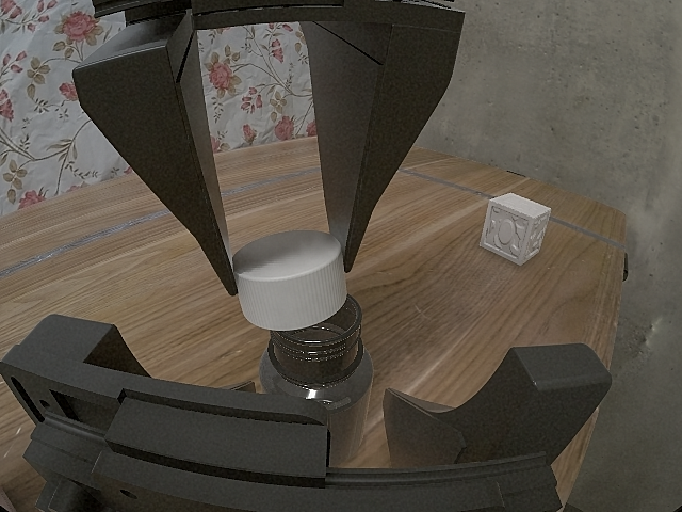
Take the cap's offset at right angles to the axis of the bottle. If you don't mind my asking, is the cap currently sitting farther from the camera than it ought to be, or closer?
farther
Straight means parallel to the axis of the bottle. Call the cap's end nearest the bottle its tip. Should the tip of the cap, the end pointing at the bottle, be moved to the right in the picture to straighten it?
No
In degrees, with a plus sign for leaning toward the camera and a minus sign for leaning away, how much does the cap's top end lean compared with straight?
-4°
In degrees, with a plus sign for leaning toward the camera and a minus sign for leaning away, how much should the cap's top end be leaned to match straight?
+4°
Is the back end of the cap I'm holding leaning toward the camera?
No.
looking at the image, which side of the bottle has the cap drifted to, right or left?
left
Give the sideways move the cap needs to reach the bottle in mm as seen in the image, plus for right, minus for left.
+7.4 mm
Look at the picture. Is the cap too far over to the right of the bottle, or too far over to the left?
left
